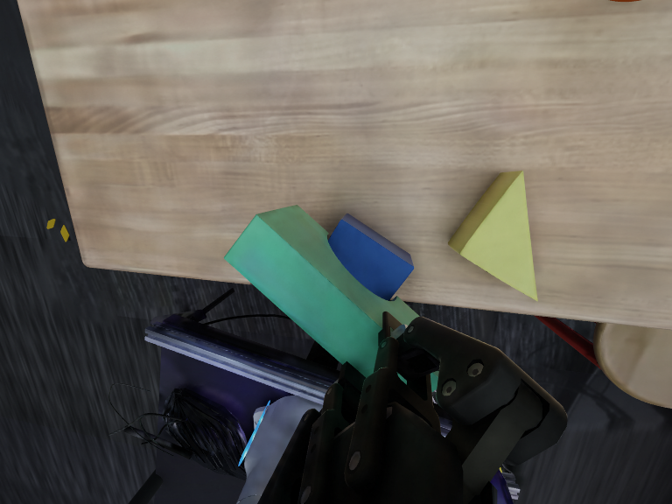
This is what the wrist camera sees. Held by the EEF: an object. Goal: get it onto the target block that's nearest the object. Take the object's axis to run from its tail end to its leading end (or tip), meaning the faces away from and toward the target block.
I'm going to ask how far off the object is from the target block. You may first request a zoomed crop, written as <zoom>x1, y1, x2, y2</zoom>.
<zoom>220, 130, 460, 370</zoom>
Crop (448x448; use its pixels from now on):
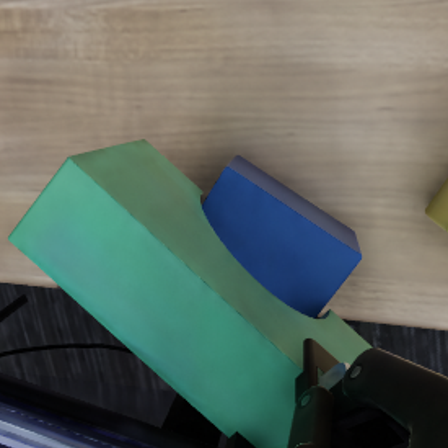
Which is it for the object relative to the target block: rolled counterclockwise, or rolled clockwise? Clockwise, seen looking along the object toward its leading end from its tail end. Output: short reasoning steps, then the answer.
Across its leading end, its midline runs from (120, 167) to (357, 381)
Matched to the target block, that would run from (107, 188) to (374, 364)
So it's rolled about 9° clockwise
=> clockwise
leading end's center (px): (240, 276)
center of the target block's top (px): (250, 274)
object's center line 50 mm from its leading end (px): (222, 321)
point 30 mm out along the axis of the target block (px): (242, 300)
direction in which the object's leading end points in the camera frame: [0.18, -0.25, 0.95]
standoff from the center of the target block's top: 3.2 mm
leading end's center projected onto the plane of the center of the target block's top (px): (241, 273)
